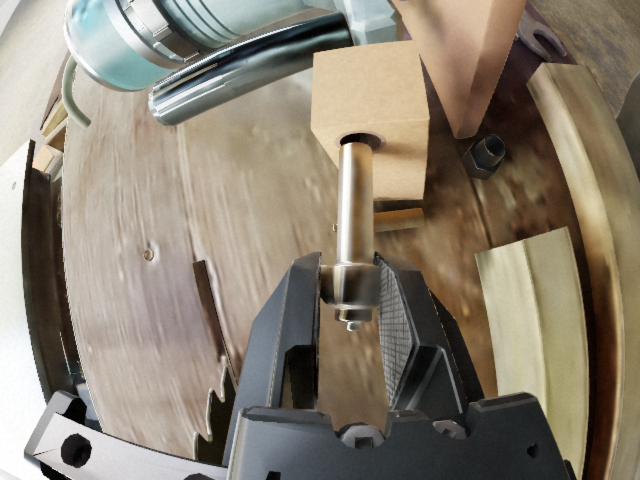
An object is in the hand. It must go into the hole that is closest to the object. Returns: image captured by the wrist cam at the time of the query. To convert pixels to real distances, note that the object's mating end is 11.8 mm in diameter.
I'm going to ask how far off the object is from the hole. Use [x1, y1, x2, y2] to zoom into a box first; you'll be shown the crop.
[260, 90, 450, 280]
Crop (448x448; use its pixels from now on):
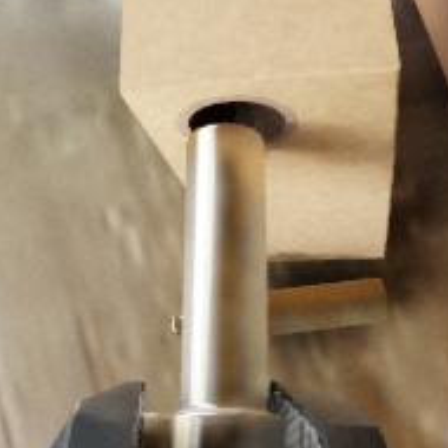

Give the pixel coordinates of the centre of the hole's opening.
(237, 123)

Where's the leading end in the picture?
(225, 140)

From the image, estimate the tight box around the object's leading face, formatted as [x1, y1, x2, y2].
[186, 121, 264, 158]

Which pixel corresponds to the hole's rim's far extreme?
(237, 144)

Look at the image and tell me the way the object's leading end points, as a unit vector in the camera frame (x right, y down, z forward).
[0.04, -0.98, 0.21]

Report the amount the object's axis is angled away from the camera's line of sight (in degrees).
60.7°

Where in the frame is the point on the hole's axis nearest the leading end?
(237, 134)

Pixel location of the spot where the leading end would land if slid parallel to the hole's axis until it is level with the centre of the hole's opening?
(225, 130)

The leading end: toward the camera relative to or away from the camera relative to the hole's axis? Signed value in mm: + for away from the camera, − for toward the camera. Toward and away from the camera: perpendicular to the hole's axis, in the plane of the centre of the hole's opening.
+2.4

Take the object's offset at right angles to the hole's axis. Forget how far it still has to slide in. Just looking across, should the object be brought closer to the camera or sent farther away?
closer

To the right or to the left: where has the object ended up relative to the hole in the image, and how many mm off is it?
To the left, 1.9 mm

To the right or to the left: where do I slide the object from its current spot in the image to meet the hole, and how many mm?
To the right, 1.9 mm

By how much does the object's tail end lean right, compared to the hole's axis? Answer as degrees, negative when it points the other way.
-0.6

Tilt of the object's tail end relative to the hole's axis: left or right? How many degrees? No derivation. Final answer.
left, 0.6°

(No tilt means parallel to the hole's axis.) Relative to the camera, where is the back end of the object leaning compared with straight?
Toward the camera

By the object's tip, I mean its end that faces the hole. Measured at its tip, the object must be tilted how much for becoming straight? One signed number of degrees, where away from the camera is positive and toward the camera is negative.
-4.2°

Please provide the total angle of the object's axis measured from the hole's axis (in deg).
4.3°
